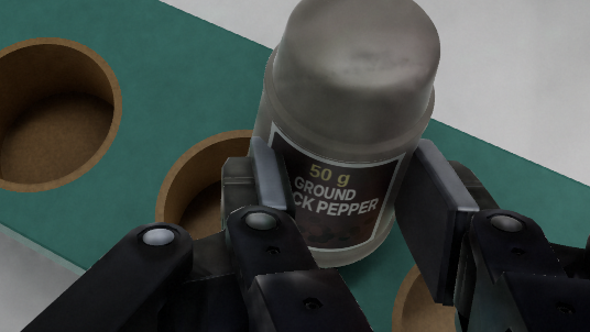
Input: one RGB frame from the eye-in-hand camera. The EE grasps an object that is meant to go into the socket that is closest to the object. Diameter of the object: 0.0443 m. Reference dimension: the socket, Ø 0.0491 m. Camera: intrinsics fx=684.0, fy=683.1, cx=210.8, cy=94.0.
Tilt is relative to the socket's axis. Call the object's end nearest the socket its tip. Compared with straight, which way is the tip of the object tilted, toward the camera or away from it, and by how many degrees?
Toward the camera, 13°
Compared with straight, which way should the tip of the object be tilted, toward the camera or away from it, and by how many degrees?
Away from the camera, 13°
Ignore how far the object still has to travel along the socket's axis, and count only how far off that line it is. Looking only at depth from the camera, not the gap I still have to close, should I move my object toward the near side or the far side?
Toward the near side.
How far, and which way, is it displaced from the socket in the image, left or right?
18.6 mm right
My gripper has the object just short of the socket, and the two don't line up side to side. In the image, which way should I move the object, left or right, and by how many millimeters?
Left, 18.6 mm
